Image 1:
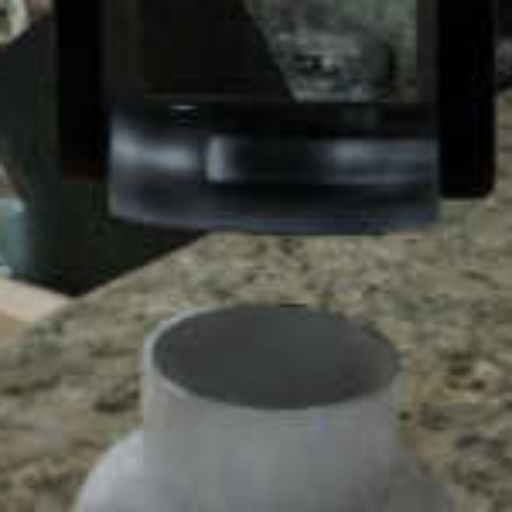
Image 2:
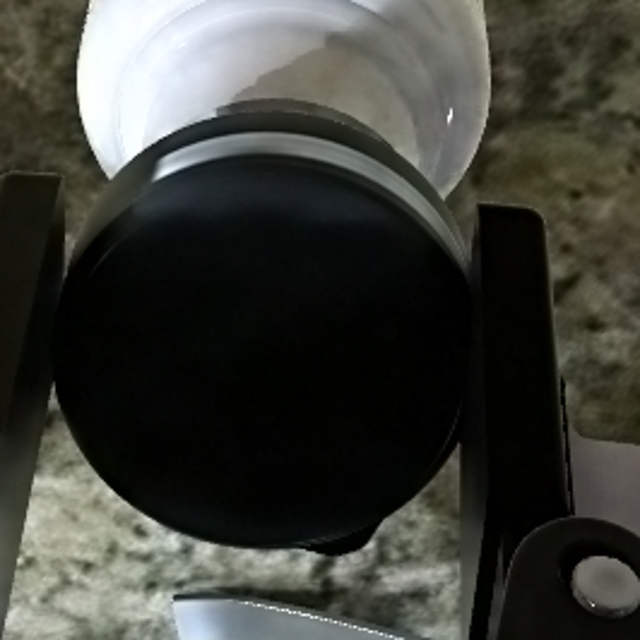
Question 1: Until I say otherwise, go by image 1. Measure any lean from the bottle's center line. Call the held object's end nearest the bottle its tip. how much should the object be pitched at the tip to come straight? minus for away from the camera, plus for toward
-12.0°
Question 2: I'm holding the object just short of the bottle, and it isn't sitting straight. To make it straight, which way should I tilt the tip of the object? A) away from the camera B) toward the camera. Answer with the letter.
A
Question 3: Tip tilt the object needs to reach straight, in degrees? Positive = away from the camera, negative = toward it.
+12.0°
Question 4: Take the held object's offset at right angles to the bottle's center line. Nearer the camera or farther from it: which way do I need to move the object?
Nearer the camera.
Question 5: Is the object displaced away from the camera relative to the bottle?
Yes
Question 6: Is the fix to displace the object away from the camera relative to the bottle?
No
